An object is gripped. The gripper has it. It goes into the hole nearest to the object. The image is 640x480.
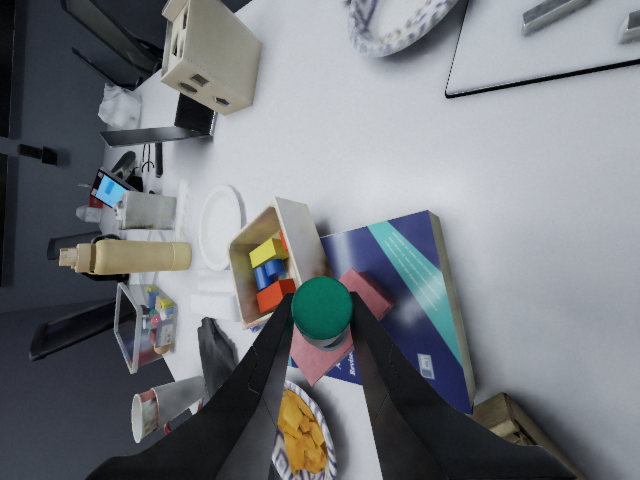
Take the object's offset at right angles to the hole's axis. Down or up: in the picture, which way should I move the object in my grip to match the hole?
down

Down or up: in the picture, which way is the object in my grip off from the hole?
up

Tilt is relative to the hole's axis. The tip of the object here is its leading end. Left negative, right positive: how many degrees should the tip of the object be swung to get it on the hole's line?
12°

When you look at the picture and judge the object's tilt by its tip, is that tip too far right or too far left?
The tip is too far left.

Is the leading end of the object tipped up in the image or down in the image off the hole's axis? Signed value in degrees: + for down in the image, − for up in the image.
8

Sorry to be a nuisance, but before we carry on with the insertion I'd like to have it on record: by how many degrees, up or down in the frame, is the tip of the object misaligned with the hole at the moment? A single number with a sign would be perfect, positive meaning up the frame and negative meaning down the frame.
-8°

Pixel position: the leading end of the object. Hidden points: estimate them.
[320, 323]

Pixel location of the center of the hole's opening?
[327, 326]

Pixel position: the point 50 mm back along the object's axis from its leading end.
[320, 307]

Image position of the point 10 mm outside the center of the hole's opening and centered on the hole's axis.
[325, 326]

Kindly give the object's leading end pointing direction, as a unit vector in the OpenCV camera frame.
[0.00, 0.53, 0.85]

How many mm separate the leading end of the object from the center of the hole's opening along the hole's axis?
Unclear from nearly end-on: roughly 17 to 37 mm. A side view would help.

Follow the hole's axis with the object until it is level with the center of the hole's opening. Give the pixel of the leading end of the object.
[326, 324]
